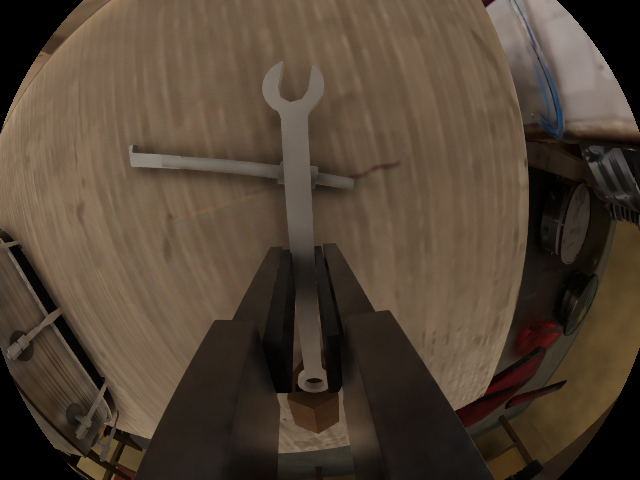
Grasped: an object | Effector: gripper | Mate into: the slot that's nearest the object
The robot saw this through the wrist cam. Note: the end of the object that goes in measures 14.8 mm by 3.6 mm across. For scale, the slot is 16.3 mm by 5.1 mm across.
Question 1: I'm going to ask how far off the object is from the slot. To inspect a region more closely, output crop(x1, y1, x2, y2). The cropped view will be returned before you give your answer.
crop(260, 280, 400, 420)
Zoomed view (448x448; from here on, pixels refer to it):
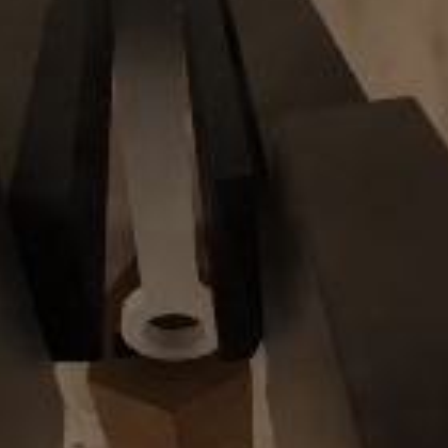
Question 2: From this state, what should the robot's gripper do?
Turn the object 4° anticlockwise, as seen from its rear end. Shift the object 1 mm to the left and 4 mm away from the viewer. Then push it straight in.
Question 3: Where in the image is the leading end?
(177, 350)
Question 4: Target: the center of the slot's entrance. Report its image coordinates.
(166, 341)
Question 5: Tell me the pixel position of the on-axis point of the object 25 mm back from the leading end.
(165, 242)
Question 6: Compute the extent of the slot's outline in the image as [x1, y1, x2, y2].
[113, 324, 221, 357]
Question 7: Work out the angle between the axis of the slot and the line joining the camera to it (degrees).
36
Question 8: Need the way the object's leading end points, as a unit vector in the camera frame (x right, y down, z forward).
[0.05, 0.95, 0.32]
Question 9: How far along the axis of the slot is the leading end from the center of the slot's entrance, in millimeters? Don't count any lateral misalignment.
2 mm
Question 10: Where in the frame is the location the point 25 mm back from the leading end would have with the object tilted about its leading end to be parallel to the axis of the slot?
(162, 239)
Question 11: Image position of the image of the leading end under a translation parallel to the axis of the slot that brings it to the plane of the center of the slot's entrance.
(178, 358)
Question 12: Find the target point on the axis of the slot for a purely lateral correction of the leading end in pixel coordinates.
(165, 333)
